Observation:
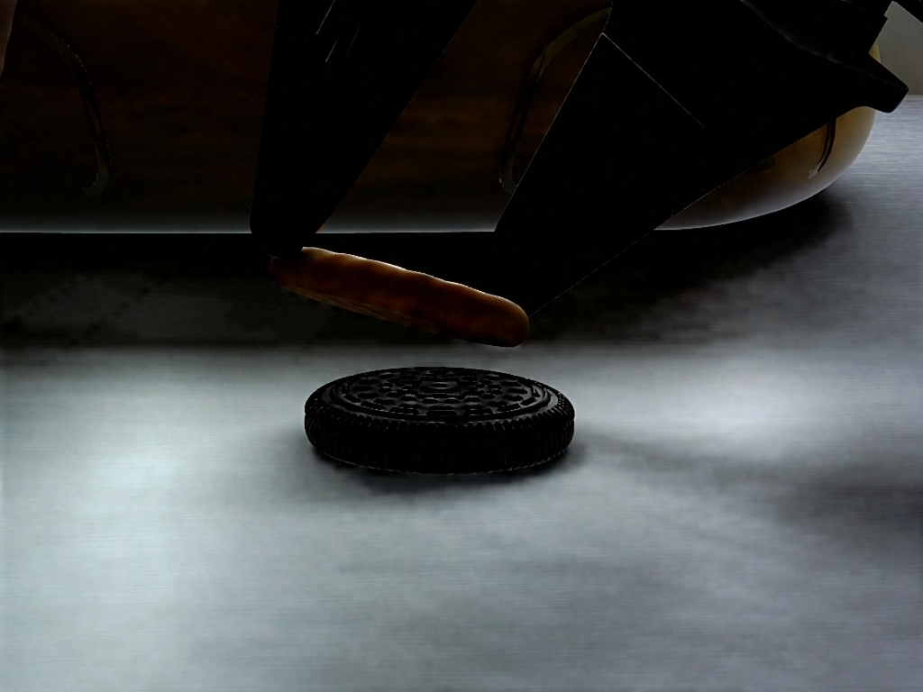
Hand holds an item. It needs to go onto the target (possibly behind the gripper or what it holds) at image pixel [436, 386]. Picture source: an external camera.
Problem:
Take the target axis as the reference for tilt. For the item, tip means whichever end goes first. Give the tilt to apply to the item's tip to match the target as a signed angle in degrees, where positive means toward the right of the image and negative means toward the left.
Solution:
+14°
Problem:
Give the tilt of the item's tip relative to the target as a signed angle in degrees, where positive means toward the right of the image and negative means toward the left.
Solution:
-14°
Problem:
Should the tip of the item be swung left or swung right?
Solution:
It should be swung right.
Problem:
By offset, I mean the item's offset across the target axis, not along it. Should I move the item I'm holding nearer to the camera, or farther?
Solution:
I should move it nearer.
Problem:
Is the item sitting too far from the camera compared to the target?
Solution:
Yes
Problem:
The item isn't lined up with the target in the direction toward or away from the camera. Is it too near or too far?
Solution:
Too far
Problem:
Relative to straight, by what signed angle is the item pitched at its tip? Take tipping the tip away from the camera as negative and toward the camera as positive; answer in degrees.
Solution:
+15°
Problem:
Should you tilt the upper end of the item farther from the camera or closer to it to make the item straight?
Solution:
closer
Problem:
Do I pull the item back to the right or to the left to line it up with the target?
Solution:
right
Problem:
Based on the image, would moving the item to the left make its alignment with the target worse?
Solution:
Yes
